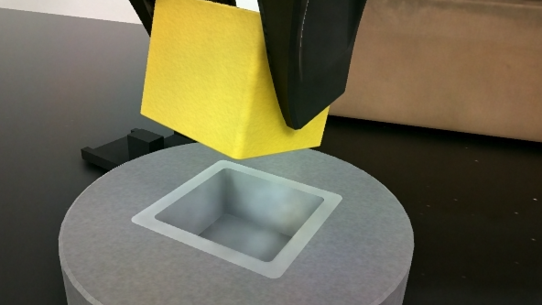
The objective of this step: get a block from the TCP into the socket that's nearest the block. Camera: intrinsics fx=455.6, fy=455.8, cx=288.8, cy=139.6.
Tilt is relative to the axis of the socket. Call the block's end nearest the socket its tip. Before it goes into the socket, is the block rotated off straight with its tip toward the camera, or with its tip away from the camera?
It's rotated with its tip toward the camera.

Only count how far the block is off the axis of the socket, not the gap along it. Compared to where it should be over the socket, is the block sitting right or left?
left

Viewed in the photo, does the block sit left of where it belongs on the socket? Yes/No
Yes

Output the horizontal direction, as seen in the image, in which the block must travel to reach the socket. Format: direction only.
right

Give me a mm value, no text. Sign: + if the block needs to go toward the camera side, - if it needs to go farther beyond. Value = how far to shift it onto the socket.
-3.0

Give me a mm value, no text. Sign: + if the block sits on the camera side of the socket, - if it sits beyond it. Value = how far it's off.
3.0

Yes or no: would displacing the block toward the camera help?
No

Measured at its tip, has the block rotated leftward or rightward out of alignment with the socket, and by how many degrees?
Leftward, 9°

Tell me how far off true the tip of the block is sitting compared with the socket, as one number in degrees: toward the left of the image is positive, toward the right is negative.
9°

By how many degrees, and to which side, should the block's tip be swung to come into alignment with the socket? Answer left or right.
9 degrees, right
